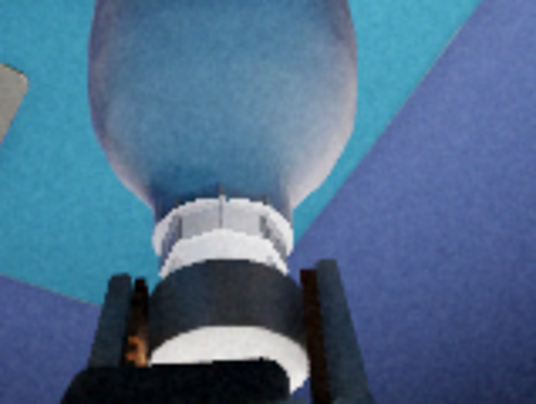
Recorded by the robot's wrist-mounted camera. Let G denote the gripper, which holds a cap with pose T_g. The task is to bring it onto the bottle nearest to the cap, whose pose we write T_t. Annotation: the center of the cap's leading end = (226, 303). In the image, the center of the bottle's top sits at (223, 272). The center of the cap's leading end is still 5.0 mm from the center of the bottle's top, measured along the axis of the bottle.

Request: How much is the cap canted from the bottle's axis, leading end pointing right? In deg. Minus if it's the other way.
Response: 0

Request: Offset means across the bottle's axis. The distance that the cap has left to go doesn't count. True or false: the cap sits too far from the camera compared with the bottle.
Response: True
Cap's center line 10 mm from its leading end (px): (227, 345)
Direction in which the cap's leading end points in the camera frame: [-0.05, -0.56, 0.82]
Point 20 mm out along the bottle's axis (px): (225, 356)
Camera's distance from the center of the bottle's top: 18.2 cm
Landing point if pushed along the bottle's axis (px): (226, 283)
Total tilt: 2°
